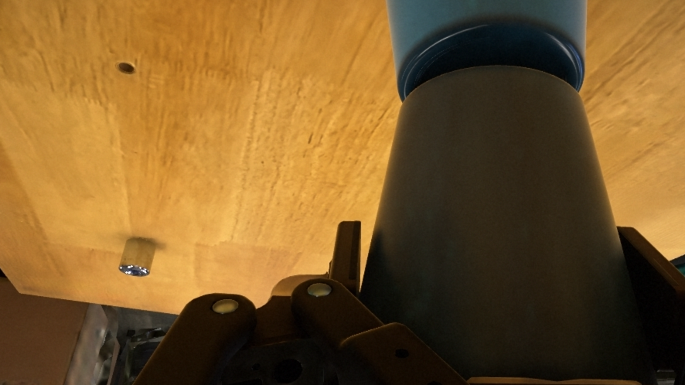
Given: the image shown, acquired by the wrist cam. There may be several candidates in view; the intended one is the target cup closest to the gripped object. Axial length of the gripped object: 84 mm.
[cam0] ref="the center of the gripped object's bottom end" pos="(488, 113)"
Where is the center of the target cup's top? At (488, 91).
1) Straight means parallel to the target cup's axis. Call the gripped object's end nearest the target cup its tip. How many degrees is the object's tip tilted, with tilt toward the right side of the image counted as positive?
2°

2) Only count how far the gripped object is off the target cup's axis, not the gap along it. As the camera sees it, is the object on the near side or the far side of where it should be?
the far side

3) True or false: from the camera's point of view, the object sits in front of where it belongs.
False

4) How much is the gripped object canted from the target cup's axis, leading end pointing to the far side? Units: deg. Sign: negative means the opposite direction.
-6

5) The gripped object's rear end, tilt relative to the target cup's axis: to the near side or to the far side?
Far side

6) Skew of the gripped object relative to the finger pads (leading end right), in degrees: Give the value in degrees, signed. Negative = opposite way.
2
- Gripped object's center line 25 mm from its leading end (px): (489, 189)
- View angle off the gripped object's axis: 60 deg
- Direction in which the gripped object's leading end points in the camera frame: [0.06, -0.93, 0.37]
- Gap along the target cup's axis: 4 mm
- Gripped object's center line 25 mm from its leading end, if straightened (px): (492, 185)
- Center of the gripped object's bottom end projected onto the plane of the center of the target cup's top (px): (488, 103)
